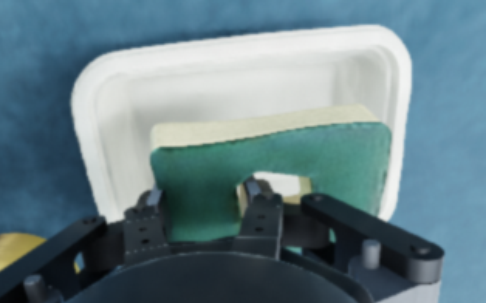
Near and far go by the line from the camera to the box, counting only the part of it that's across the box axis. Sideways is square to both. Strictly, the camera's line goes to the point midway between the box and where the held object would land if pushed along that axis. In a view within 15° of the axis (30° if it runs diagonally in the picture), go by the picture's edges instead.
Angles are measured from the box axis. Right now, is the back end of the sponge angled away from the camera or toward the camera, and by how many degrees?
Away from the camera, 6 degrees
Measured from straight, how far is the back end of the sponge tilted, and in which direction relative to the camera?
6°, away from the camera
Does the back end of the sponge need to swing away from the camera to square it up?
No
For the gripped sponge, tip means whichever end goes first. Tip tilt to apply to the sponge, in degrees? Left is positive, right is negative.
+5°
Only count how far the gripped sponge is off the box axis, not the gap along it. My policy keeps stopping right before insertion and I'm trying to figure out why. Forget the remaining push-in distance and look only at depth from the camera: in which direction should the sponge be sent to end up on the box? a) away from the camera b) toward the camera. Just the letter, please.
b
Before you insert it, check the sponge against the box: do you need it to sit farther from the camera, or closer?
Closer
